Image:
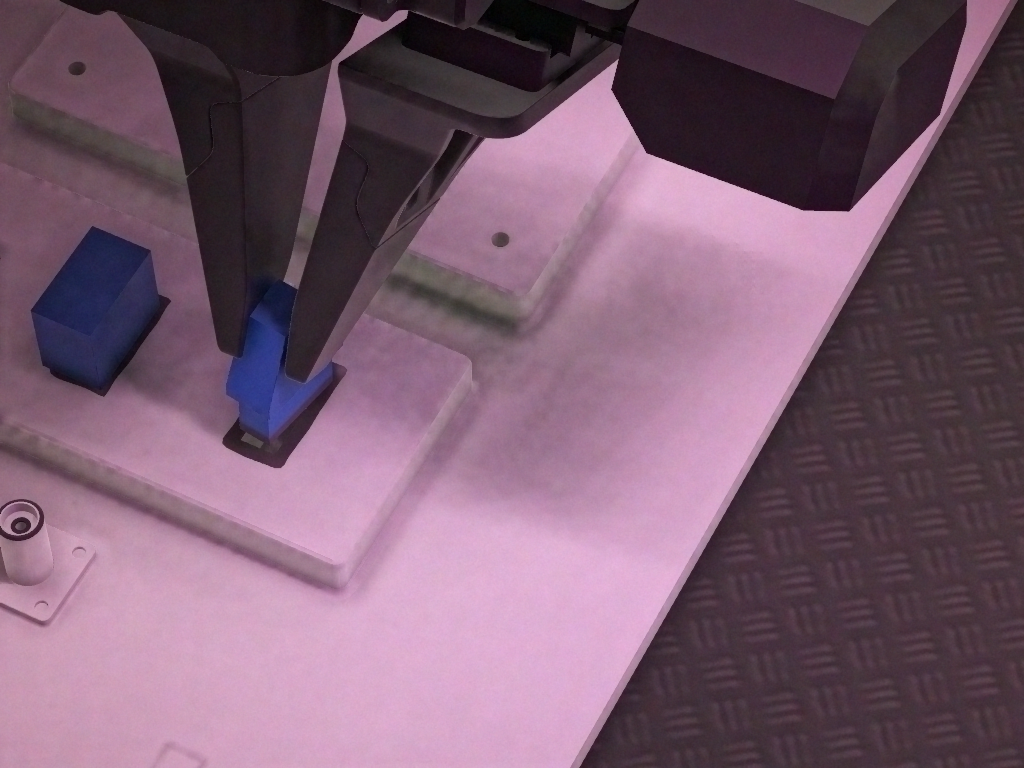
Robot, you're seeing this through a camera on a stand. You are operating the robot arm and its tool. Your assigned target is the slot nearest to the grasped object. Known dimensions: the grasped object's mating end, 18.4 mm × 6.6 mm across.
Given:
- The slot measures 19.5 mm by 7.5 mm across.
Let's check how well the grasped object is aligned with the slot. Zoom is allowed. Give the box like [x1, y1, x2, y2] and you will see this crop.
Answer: [170, 260, 400, 490]
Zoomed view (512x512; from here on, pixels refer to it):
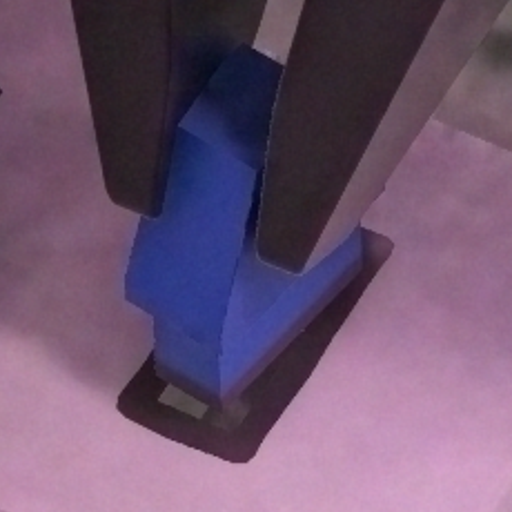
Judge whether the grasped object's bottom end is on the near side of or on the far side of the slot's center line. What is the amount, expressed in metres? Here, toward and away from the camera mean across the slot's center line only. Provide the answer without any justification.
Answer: 0.001 m to the near side
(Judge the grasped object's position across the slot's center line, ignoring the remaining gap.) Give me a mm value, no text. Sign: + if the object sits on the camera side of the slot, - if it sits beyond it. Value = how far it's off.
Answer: 1
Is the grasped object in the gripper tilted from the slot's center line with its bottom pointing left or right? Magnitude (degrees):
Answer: 2° left
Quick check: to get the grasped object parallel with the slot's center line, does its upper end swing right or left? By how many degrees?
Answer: 2° left
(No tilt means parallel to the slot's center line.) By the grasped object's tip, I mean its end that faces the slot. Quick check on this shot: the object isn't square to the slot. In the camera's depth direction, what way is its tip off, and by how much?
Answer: Toward the camera, 4°
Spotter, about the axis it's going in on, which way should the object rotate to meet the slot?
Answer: Counterclockwise
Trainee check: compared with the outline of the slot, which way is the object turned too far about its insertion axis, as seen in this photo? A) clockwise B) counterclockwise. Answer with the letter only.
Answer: A
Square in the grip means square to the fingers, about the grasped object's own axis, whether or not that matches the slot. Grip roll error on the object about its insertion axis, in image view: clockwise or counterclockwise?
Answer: clockwise
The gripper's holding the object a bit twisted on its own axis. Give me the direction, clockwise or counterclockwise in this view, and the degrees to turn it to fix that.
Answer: Counterclockwise, 10°
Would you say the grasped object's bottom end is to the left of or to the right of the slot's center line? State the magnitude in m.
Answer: 0.000 m
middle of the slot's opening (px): (253, 326)
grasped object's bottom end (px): (259, 321)
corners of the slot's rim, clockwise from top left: (272, 220), (354, 255), (234, 435), (151, 399)
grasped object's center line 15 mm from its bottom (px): (254, 198)
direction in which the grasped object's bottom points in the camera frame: [-0.02, 0.64, 0.77]
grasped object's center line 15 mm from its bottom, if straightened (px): (248, 210)
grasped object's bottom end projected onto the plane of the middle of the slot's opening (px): (260, 333)
